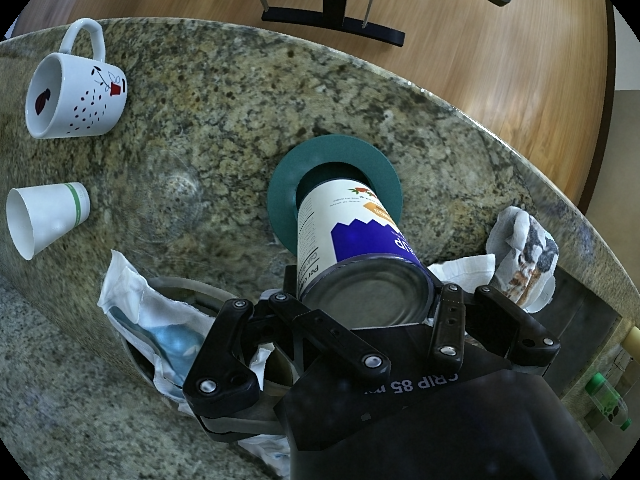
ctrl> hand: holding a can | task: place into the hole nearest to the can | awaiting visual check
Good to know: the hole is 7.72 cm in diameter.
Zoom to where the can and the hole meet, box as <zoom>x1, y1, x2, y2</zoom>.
<zoom>240, 120, 470, 350</zoom>
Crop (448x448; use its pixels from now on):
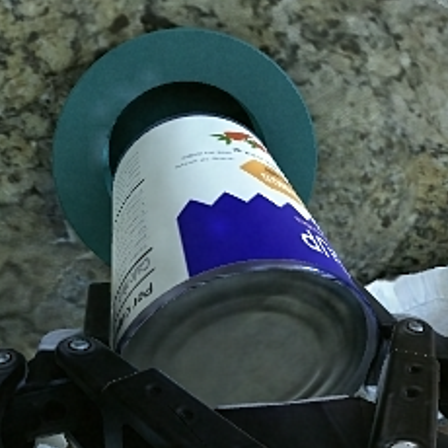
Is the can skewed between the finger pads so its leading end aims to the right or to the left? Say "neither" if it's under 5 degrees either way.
neither
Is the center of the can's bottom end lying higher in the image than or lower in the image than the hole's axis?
Lower
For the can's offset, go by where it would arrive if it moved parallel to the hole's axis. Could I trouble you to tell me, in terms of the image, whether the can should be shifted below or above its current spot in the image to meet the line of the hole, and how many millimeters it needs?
Above, 10.2 mm
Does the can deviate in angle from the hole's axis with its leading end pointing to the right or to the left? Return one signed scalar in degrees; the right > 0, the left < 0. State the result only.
-5
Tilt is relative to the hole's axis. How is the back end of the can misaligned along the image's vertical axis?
Tilted down
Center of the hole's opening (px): (186, 164)
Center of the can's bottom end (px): (194, 191)
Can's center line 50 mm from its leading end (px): (213, 253)
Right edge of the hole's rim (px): (268, 166)
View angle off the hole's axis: 12 degrees
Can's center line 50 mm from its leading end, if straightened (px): (203, 227)
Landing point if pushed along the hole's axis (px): (193, 186)
